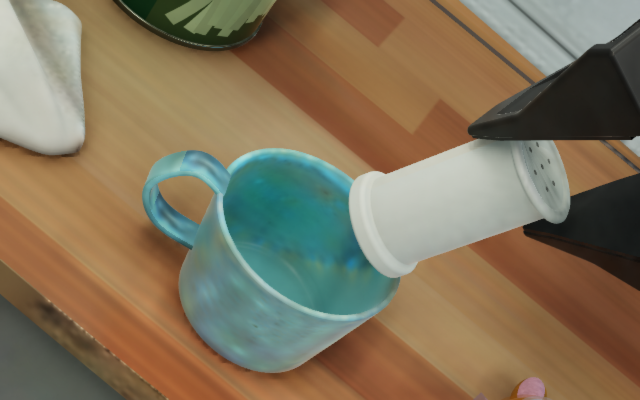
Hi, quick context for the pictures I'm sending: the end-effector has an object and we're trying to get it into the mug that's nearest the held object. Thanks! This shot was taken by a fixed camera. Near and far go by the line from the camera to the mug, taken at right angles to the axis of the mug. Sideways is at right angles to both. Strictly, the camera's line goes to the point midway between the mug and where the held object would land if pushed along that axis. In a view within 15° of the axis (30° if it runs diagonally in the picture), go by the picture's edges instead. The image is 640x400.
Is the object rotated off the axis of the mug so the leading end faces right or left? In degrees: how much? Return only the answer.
left, 25°
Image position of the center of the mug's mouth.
(312, 230)
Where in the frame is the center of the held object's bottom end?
(377, 227)
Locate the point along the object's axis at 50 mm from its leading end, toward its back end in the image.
(541, 167)
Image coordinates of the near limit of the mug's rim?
(266, 281)
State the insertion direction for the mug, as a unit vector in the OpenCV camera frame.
[-0.49, 0.59, 0.65]
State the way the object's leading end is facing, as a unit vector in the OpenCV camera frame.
[-0.82, 0.32, 0.48]
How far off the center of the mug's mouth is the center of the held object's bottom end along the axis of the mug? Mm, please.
14.8 mm
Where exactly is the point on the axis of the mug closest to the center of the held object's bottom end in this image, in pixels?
(338, 198)
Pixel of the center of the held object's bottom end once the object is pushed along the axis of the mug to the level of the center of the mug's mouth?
(350, 257)
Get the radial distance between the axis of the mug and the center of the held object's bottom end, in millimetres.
13.0 mm
